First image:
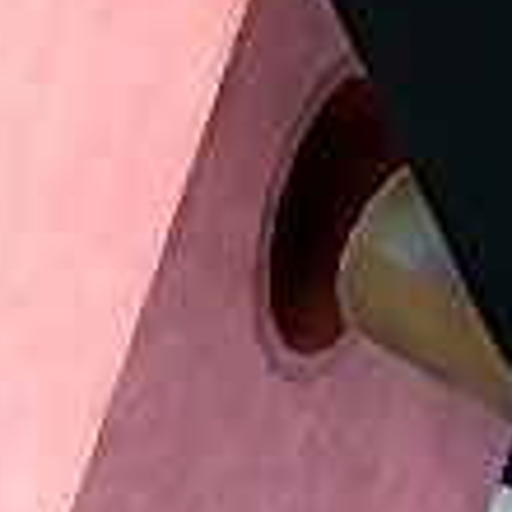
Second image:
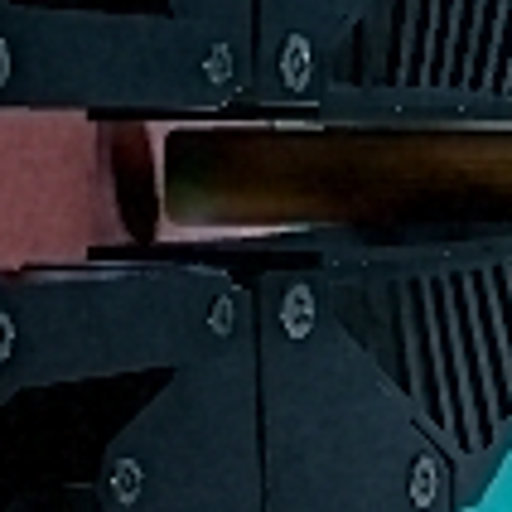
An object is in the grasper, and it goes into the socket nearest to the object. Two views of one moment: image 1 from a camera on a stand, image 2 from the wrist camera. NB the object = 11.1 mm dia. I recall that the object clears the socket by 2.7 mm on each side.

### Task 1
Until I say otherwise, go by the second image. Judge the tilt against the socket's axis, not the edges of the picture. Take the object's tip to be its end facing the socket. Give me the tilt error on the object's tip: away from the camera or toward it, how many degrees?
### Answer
Toward the camera, 13°
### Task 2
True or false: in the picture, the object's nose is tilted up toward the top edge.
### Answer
True
